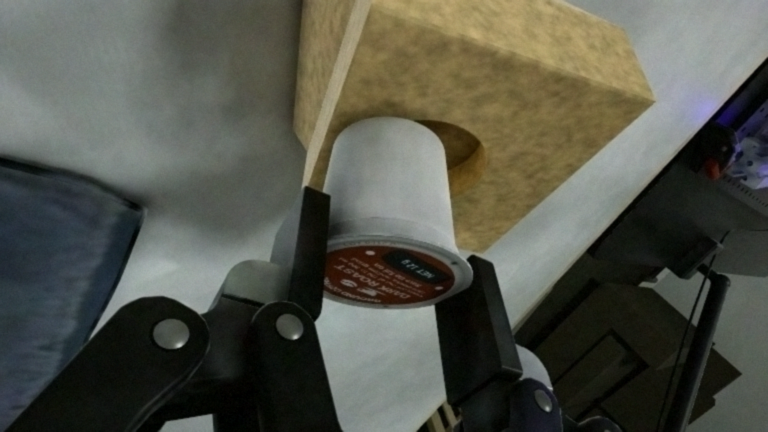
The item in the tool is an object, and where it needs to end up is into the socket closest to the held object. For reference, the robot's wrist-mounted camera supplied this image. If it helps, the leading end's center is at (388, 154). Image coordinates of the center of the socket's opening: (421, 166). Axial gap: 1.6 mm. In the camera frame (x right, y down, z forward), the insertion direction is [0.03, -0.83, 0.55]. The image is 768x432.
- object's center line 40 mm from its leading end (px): (382, 263)
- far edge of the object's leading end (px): (390, 186)
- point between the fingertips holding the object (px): (387, 242)
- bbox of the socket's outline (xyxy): [357, 120, 487, 203]
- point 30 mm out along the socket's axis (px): (423, 241)
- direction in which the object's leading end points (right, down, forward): [0.05, -0.85, 0.52]
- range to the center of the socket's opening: 15.8 cm
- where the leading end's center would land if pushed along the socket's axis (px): (388, 150)
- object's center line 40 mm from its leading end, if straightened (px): (385, 261)
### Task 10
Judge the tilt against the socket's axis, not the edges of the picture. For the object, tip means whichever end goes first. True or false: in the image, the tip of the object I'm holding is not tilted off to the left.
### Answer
True
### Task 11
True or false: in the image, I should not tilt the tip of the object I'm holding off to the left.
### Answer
False
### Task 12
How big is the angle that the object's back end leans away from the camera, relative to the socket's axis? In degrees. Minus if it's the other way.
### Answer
2.2
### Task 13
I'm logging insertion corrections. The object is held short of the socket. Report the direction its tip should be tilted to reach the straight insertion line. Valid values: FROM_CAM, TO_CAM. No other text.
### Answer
FROM_CAM
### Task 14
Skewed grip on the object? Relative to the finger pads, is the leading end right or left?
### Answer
left
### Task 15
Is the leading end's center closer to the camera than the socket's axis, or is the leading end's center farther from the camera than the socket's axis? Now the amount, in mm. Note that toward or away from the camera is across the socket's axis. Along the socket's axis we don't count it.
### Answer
closer, 8.5 mm
